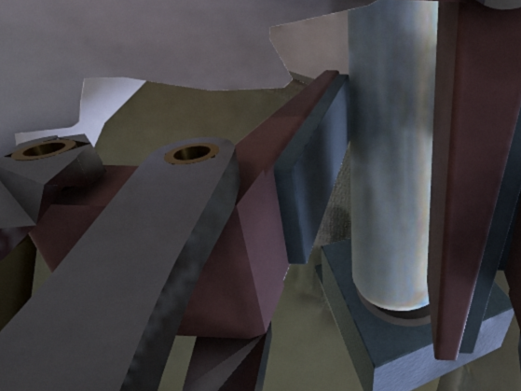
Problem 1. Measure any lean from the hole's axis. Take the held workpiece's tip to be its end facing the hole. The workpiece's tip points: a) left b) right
b
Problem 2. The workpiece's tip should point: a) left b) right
a
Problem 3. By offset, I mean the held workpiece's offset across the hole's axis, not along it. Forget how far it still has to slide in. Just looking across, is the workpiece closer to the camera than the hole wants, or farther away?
closer
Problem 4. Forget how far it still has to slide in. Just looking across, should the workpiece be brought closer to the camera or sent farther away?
farther away
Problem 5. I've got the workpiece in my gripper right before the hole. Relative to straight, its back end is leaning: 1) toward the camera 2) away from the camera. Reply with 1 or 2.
2
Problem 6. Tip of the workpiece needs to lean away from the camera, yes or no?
Yes
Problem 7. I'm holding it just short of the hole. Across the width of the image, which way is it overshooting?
To the left.
